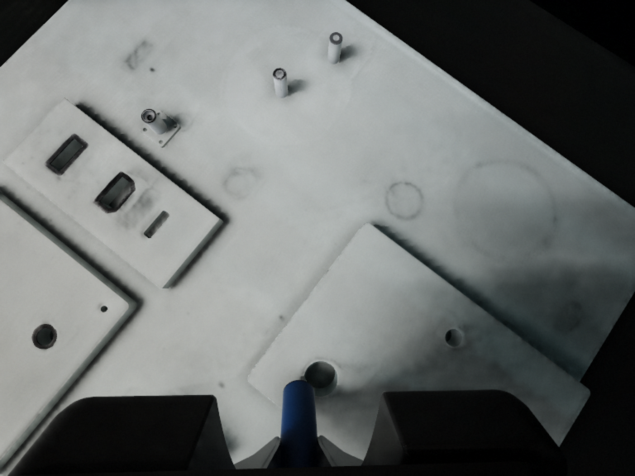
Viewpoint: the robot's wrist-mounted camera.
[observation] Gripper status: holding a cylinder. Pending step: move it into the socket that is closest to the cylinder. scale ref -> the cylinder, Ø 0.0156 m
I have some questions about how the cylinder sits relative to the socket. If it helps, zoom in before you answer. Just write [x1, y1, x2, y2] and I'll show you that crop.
[250, 326, 400, 476]
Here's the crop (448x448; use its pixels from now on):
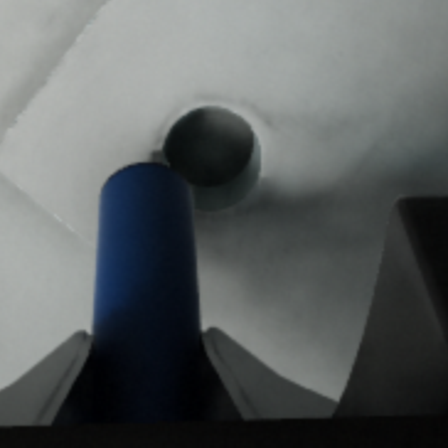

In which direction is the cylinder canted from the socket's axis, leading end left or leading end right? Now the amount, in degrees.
left, 1°

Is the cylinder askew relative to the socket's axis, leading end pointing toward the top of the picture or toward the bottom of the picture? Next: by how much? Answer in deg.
up, 25°

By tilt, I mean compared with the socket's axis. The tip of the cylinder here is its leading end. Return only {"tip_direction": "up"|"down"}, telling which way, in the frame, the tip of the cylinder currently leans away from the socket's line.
{"tip_direction": "up"}

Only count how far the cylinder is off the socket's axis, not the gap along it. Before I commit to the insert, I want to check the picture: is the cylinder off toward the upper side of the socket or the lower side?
It's off toward the lower side in the picture.

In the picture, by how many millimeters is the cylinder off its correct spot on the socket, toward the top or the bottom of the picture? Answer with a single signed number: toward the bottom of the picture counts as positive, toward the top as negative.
+4.8 mm

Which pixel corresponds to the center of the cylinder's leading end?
(145, 198)

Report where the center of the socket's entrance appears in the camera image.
(211, 158)

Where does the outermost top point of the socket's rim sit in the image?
(211, 106)

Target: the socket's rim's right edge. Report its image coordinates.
(261, 157)

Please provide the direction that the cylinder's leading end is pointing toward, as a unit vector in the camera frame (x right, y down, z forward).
[-0.06, -0.29, 0.96]

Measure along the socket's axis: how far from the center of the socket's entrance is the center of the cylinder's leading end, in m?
Unclear when looking along the axis: about 0.0030 to 0.0230 m. A side view would settle it.

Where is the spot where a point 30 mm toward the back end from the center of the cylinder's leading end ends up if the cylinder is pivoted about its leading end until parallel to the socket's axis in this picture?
(142, 265)

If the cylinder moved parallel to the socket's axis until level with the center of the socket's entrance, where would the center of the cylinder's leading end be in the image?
(146, 187)
